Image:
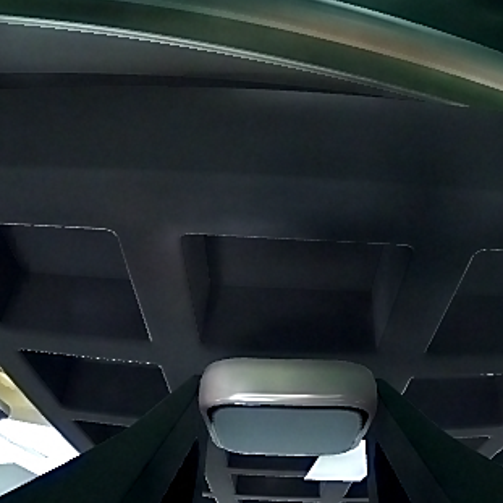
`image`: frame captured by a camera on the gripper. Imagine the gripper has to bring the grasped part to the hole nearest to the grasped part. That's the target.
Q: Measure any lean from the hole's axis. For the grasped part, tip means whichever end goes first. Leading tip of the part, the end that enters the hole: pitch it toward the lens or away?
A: Away
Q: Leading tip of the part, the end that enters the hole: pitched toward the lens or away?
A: Toward the lens
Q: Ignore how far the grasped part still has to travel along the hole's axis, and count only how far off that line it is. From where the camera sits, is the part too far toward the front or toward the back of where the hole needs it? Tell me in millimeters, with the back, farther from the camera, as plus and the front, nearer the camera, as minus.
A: -14.8 mm
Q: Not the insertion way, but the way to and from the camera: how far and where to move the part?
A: 14.8 mm farther from the camera
